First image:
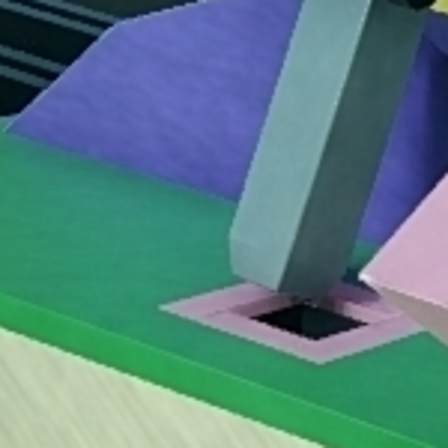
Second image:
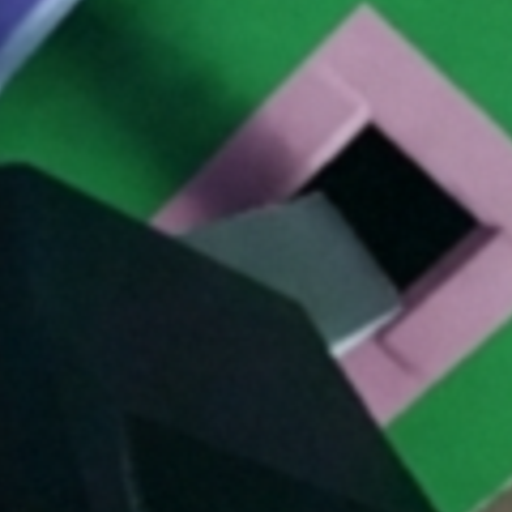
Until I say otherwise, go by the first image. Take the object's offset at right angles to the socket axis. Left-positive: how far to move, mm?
-3.9 mm
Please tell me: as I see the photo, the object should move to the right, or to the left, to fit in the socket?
To the right
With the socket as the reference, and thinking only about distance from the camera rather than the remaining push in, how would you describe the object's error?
Further from the camera than the target
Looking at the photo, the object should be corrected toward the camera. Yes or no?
Yes
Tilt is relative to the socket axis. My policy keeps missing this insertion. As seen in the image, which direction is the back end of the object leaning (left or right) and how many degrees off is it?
Right, 14 degrees
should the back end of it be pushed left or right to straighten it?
left
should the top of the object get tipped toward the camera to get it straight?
yes
